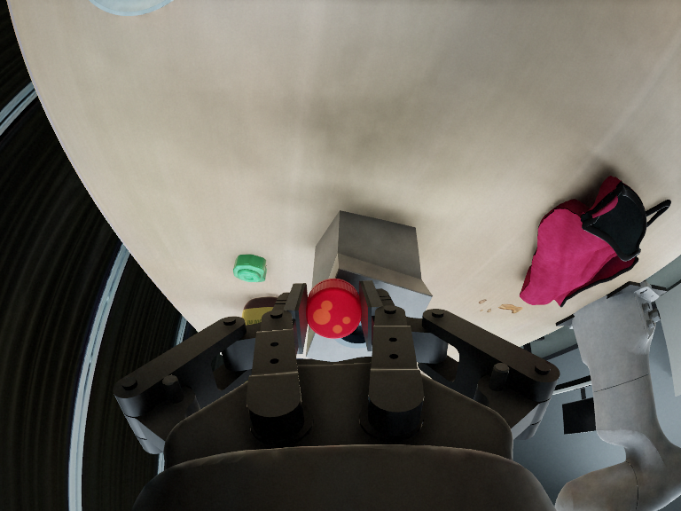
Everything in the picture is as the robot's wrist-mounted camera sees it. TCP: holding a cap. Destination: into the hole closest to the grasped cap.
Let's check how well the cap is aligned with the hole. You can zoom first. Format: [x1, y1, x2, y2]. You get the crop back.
[230, 210, 430, 410]
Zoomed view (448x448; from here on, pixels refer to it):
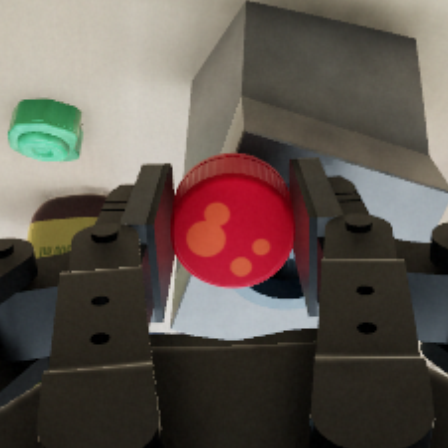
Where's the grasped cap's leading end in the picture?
[232, 209]
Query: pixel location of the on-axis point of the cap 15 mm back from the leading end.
[233, 233]
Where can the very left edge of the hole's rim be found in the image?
[230, 256]
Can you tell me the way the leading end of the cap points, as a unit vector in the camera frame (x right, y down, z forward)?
[-0.04, -0.21, 0.98]
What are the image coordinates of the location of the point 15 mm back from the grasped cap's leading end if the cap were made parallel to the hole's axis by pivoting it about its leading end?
[233, 241]
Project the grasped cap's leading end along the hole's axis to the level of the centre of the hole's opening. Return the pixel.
[232, 200]
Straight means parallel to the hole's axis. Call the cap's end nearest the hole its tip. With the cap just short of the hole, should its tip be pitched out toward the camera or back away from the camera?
Out toward the camera
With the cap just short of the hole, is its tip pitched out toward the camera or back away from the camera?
Back away from the camera
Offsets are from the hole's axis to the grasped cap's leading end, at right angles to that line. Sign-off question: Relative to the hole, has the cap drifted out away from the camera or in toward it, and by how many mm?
In toward the camera, 16.9 mm
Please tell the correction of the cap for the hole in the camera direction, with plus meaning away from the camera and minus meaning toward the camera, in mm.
+16.9 mm
